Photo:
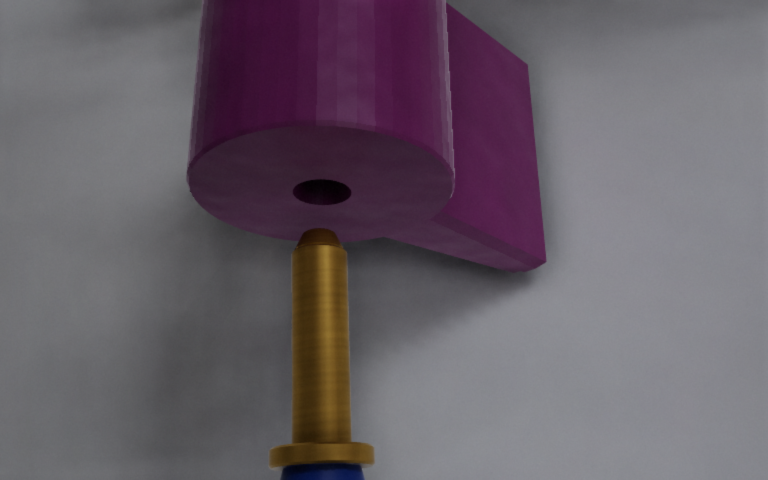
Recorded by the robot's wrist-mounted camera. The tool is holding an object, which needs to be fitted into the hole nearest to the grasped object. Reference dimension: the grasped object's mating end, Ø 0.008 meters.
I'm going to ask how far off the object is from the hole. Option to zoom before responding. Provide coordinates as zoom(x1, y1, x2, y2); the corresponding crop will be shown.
zoom(90, 50, 490, 450)
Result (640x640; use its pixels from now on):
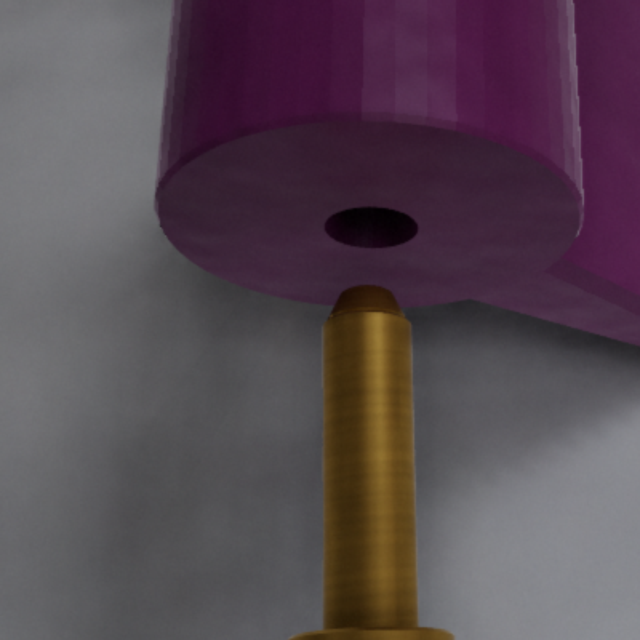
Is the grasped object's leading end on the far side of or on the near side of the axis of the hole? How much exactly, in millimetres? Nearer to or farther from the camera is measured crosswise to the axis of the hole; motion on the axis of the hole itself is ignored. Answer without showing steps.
0.2 mm to the far side
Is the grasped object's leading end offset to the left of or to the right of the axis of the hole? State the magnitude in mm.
0.3 mm left
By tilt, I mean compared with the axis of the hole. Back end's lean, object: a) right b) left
a
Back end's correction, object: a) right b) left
b
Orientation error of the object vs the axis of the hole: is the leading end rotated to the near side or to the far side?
Near side
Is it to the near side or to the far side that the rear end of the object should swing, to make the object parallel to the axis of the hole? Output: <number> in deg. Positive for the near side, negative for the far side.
3
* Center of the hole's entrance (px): [371, 228]
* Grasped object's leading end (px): [366, 292]
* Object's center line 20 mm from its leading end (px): [369, 511]
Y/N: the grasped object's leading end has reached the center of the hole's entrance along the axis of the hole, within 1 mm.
No
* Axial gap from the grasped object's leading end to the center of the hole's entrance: 6.4 mm
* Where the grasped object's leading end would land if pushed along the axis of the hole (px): [367, 228]
